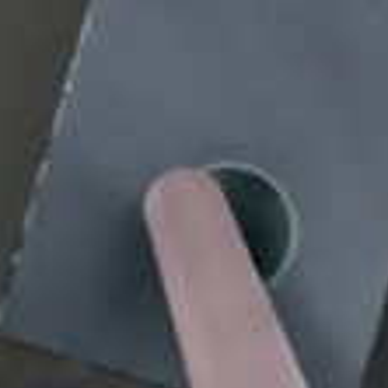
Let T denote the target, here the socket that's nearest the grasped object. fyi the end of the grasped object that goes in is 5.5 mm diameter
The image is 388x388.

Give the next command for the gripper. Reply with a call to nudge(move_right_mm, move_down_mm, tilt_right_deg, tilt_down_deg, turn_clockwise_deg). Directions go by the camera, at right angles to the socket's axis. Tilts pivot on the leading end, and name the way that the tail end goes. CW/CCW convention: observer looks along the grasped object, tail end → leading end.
nudge(3.1, 1.5, -4, -22, 0)
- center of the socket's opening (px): x=228, y=231
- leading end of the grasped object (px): x=182, y=202
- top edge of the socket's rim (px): x=228, y=167
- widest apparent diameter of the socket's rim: 128 px
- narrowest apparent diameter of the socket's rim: 126 px
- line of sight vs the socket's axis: 7 deg
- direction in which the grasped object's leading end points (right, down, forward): [-0.11, -0.36, 0.93]
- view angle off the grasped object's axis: 16 deg
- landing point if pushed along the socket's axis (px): x=181, y=208
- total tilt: 22 deg
